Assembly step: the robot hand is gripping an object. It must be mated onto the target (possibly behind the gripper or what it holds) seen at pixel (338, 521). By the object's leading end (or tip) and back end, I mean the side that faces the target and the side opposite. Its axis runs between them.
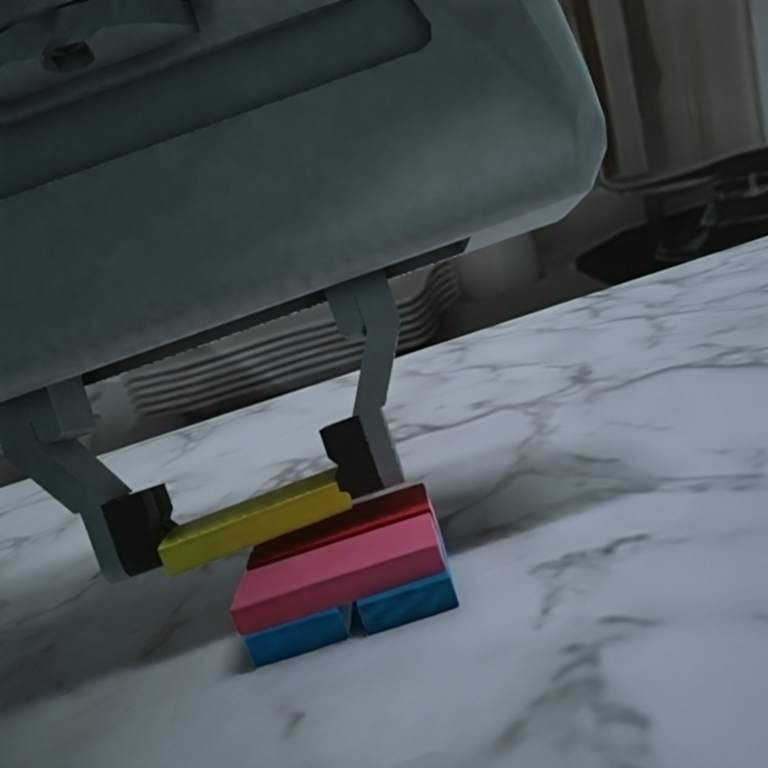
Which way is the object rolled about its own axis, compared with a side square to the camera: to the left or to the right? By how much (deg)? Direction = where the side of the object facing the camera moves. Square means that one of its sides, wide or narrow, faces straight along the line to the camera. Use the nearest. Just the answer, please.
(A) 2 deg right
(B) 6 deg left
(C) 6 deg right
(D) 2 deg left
B
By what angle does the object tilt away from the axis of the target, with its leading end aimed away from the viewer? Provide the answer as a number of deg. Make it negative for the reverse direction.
-4
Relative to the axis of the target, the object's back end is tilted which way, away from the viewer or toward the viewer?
away
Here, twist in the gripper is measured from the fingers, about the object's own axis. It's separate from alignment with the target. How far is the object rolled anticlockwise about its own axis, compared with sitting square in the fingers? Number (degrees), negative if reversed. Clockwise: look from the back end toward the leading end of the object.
7
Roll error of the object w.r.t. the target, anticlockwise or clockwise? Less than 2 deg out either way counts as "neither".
anticlockwise
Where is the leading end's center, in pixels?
[263, 532]
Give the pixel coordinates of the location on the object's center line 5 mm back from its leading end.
[256, 512]
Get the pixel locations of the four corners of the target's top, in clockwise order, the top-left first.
[256, 535], [424, 480], [431, 505], [243, 566]
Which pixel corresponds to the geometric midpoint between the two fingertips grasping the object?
[264, 533]
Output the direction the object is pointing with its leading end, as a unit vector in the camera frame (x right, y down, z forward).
[0.33, 0.94, 0.09]
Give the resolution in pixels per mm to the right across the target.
4.3
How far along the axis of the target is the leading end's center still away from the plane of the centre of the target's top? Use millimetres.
3.3 mm
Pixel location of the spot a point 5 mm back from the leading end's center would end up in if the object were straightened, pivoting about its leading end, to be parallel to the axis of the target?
[256, 512]
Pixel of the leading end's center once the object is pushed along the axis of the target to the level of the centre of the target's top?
[268, 545]
